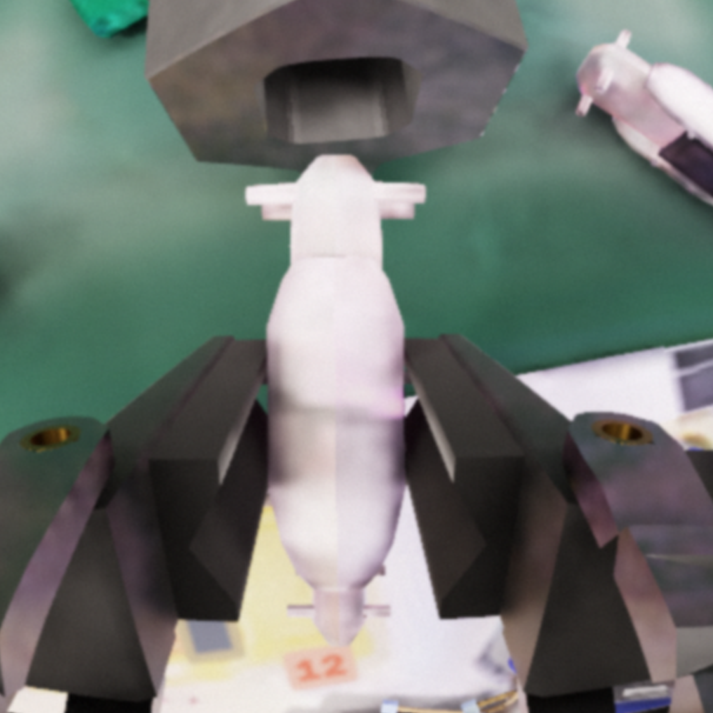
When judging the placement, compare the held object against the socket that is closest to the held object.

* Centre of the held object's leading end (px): [336, 164]
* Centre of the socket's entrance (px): [338, 104]
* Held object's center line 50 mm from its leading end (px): [338, 426]
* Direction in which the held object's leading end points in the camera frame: [0.00, -0.98, -0.21]
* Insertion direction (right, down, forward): [-0.10, -0.99, -0.04]
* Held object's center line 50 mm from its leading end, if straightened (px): [362, 430]
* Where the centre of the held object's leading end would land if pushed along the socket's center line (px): [330, 96]
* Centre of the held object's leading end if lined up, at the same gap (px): [345, 170]

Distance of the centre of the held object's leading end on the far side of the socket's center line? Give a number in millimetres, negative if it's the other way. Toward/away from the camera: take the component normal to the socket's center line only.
-3.6

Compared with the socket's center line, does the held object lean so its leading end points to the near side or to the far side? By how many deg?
Near side, 9.2 degrees

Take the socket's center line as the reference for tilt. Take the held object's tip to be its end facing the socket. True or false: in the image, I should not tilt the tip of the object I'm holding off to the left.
False
